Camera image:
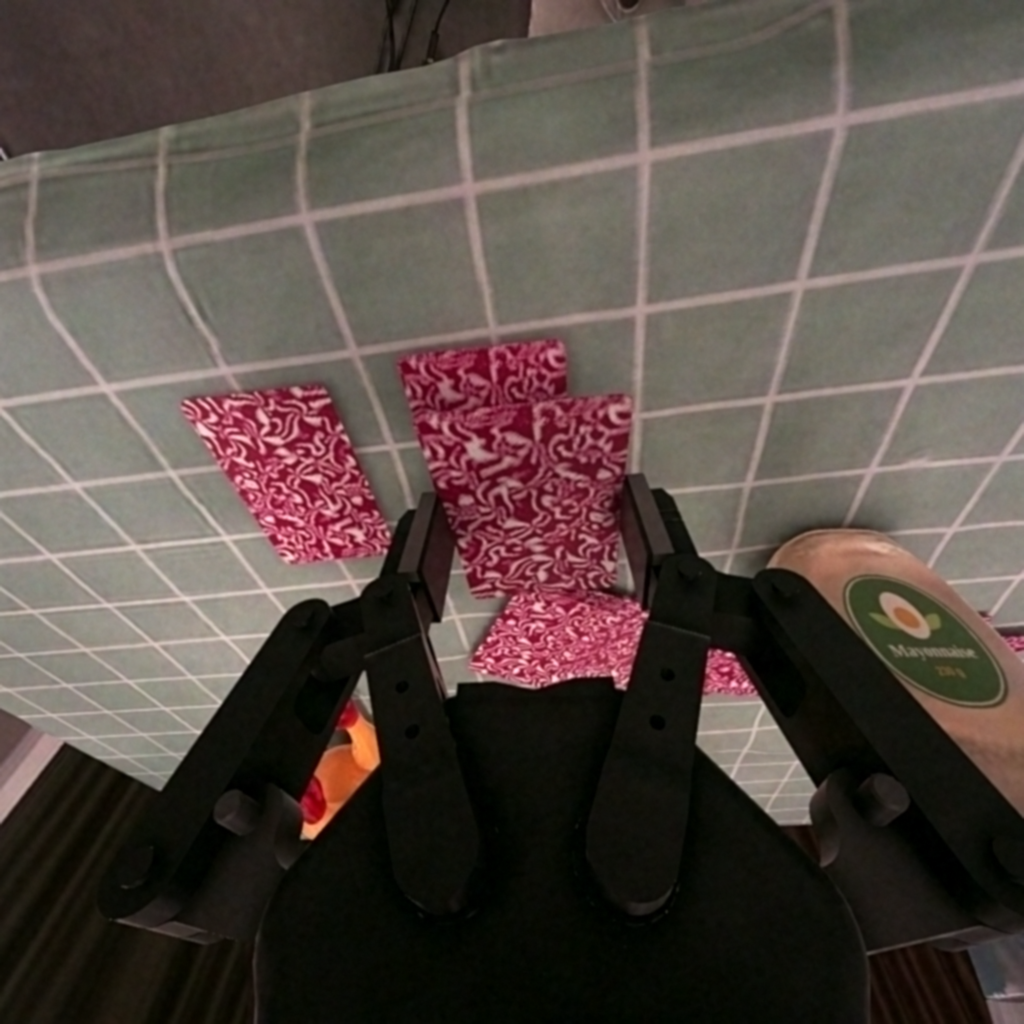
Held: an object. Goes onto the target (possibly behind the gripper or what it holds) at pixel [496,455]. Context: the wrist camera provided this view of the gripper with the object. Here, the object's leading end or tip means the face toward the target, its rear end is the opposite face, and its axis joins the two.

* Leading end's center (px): (533, 512)
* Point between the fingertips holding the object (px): (533, 509)
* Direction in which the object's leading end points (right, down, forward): [-0.02, -0.73, 0.69]
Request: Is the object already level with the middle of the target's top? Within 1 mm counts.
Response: No
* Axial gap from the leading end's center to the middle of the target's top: 36.4 mm
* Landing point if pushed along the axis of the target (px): (531, 451)
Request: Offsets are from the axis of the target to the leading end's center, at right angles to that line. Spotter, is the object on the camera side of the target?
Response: Yes
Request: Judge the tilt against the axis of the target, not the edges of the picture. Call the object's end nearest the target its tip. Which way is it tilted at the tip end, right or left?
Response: left
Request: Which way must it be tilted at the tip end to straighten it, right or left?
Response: right
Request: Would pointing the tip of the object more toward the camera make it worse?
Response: Yes
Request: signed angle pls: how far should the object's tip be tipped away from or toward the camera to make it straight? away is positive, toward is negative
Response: +6°
